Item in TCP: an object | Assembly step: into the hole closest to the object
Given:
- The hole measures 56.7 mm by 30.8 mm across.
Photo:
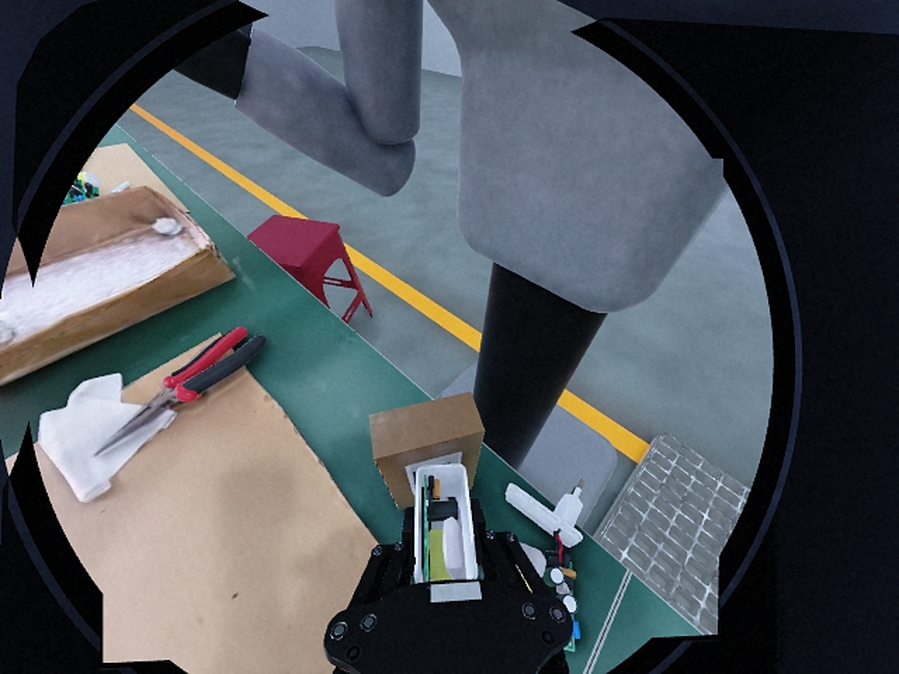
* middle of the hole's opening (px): (435, 475)
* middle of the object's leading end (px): (441, 486)
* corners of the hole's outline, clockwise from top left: (408, 467), (458, 454), (456, 481), (415, 493)
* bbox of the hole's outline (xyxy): [408, 454, 458, 493]
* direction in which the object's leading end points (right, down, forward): [-0.07, -0.62, 0.78]
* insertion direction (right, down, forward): [-0.26, -0.73, 0.63]
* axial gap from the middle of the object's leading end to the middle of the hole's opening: 7.8 mm
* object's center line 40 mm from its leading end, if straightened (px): (457, 558)
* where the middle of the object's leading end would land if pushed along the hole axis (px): (438, 474)
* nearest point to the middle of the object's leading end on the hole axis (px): (438, 487)

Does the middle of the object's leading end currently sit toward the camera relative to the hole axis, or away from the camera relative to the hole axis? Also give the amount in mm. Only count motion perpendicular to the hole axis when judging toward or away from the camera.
Unclear from this view: probably between 4.0 mm toward and 9.0 mm away. I'd look again from closer, or from another side.

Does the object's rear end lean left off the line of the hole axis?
yes

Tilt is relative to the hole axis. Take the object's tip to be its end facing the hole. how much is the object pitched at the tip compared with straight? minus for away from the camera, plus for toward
-11.5°

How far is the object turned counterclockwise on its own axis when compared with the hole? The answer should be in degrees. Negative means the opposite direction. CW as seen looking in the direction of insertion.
-1.9

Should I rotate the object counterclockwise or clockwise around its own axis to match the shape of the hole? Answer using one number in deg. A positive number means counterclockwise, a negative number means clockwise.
1.9
